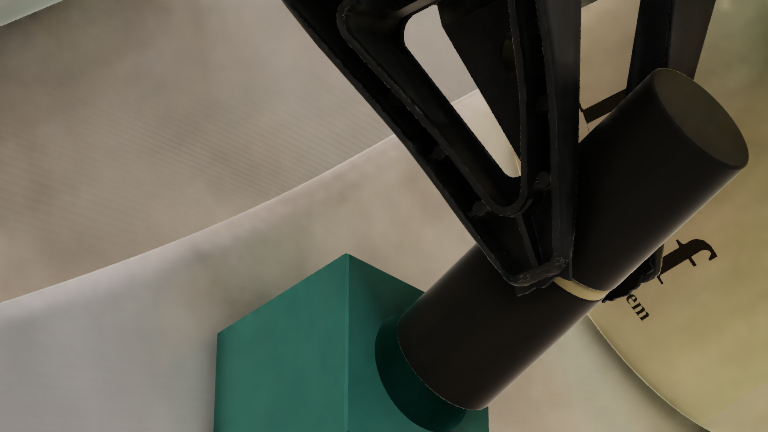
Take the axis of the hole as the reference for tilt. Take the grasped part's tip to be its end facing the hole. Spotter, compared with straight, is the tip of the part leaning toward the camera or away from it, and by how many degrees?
Toward the camera, 9°
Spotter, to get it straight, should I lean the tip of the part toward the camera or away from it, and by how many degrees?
Away from the camera, 9°
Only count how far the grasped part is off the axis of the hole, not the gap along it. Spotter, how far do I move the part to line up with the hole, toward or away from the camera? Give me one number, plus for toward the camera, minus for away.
+1.7 mm
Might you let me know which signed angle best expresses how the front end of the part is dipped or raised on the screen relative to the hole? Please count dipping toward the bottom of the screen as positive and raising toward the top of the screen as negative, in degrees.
+12°
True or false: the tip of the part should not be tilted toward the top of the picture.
False
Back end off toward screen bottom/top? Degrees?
Toward screen top, 12°
